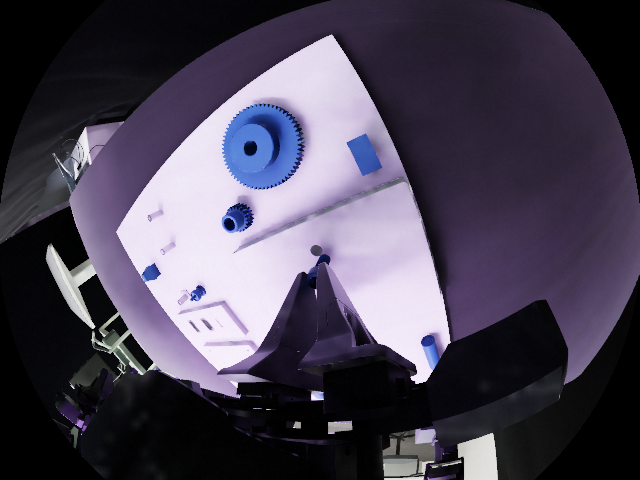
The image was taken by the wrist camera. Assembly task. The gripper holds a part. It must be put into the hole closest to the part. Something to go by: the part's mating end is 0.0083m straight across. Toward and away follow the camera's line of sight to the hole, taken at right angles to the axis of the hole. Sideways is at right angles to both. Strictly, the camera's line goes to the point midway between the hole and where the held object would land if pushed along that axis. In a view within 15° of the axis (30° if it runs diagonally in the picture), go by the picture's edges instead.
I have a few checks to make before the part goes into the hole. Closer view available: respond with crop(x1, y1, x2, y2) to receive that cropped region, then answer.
crop(270, 200, 370, 300)
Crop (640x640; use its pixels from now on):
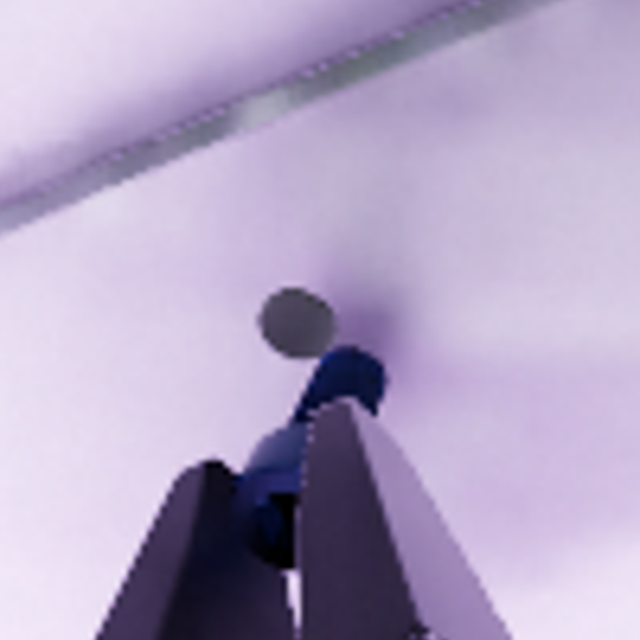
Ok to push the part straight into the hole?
No. Move the part 7.9 mm to the left and 2.0 mm nearer to the camera. Then slide it straight in.
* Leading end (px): [351, 377]
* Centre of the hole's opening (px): [297, 325]
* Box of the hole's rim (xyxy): [258, 289, 336, 360]
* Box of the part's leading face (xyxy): [315, 344, 387, 409]
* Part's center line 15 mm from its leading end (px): [320, 447]
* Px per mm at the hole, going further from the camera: 7.6
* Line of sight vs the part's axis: 31.5°
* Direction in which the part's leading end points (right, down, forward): [0.23, -0.41, 0.89]
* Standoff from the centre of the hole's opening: 2.0 mm
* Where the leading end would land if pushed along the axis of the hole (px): [354, 368]
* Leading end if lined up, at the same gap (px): [293, 333]
